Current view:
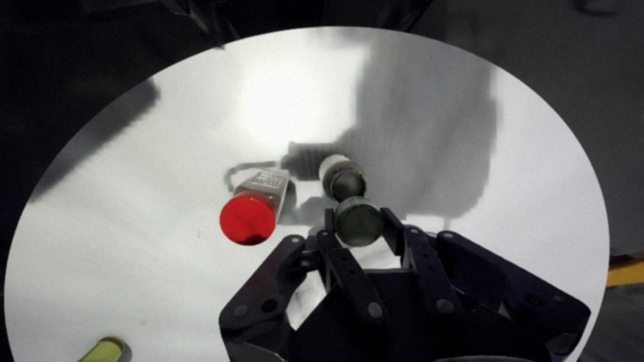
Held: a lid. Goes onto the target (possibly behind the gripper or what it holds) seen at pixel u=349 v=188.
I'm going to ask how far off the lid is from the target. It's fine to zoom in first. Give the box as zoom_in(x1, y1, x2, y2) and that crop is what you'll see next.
zoom_in(300, 150, 420, 270)
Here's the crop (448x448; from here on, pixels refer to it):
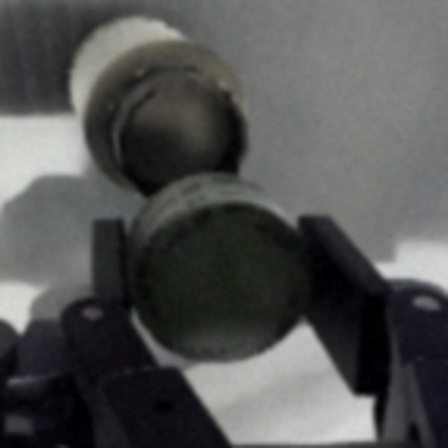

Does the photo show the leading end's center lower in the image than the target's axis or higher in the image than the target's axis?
lower

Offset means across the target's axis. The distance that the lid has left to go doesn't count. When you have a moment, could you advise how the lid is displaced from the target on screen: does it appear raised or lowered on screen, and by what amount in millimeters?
Lowered, 19.4 mm

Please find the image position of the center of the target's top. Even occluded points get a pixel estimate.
(184, 144)

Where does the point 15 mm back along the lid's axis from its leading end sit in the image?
(223, 287)

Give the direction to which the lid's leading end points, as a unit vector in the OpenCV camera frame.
[-0.02, -0.30, 0.95]

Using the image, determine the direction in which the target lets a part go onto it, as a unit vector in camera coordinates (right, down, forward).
[-0.09, -0.24, 0.97]

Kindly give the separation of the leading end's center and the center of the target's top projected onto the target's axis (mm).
22.5 mm

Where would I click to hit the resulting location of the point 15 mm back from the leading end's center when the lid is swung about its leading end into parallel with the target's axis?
(228, 283)

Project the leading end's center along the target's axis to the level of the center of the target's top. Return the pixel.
(187, 216)
